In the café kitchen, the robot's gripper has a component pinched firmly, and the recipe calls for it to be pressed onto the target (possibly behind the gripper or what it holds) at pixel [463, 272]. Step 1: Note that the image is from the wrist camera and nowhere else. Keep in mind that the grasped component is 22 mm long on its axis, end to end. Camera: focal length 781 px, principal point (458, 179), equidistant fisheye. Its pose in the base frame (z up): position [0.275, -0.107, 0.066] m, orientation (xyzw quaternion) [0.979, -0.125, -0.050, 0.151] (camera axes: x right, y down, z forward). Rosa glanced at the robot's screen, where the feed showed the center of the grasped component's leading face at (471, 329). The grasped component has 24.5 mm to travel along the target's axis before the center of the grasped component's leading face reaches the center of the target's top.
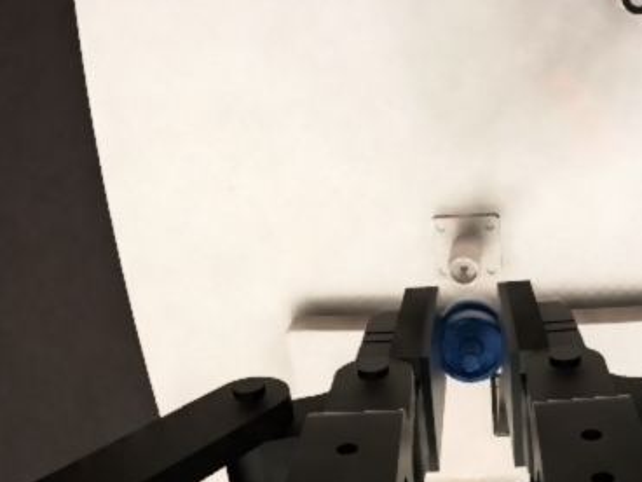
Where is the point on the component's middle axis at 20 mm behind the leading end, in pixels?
(471, 358)

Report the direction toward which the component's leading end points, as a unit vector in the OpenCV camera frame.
[0.01, -0.08, 1.00]

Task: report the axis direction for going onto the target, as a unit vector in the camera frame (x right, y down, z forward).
[0.06, -0.31, 0.95]

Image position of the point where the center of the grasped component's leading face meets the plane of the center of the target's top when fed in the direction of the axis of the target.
(476, 280)

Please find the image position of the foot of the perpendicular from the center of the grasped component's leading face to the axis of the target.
(457, 320)

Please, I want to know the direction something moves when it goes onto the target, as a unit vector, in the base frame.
[0.00, 0.00, -1.00]

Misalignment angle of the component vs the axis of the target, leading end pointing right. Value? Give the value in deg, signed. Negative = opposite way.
-1

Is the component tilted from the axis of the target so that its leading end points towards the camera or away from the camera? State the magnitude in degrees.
away, 14°

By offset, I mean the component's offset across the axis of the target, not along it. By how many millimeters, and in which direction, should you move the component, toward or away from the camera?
2 mm toward the camera

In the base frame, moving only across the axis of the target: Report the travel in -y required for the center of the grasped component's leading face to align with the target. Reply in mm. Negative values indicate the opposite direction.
-3

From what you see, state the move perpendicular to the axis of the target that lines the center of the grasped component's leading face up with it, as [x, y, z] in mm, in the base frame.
[-2.3, 2.9, 0.0]

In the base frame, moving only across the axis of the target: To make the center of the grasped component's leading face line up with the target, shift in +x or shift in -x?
-x

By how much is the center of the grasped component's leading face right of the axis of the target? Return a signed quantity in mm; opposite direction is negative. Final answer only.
3

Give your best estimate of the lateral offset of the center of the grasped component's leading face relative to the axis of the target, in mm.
4 mm
